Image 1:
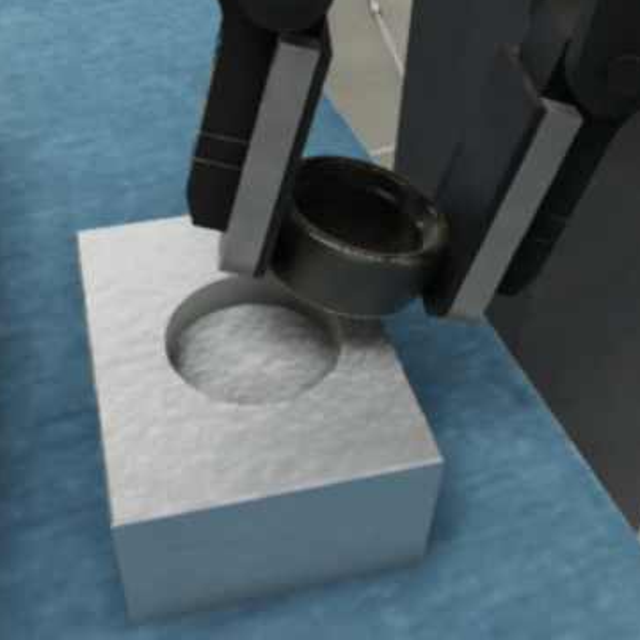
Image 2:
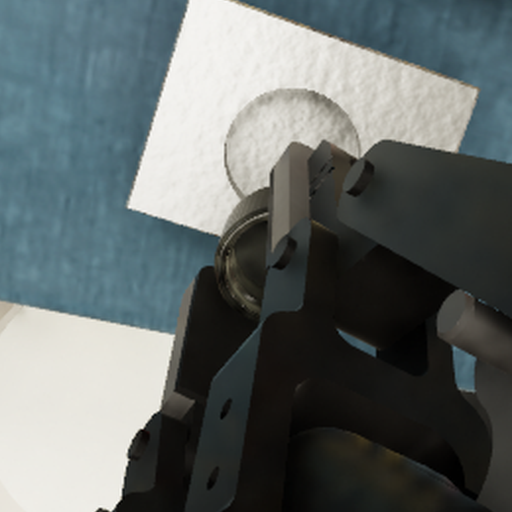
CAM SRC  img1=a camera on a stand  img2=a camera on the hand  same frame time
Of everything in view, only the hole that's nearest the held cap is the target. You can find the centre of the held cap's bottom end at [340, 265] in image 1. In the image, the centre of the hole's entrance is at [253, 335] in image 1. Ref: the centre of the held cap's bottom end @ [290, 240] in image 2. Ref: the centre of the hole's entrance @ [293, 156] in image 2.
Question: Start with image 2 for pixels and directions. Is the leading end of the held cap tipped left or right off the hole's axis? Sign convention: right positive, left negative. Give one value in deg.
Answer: 3
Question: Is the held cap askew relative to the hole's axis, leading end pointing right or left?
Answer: right
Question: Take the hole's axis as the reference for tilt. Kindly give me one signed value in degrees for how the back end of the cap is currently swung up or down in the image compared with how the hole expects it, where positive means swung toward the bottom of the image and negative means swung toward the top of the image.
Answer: +15°
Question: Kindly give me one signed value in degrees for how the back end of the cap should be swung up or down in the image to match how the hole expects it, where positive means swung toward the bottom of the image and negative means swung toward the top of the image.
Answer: -15°
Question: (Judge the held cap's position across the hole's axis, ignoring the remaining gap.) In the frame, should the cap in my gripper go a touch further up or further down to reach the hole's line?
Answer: up
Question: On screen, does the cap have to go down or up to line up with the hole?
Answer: Up
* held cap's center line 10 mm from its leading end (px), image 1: [359, 214]
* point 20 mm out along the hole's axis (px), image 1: [252, 240]
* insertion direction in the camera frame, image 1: [0.00, 0.72, 0.69]
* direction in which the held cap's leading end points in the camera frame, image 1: [-0.25, 0.76, 0.60]
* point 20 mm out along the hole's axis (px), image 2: [294, 174]
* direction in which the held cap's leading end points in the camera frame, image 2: [-0.04, -0.48, 0.88]
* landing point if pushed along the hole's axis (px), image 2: [289, 230]
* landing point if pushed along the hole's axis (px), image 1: [337, 302]
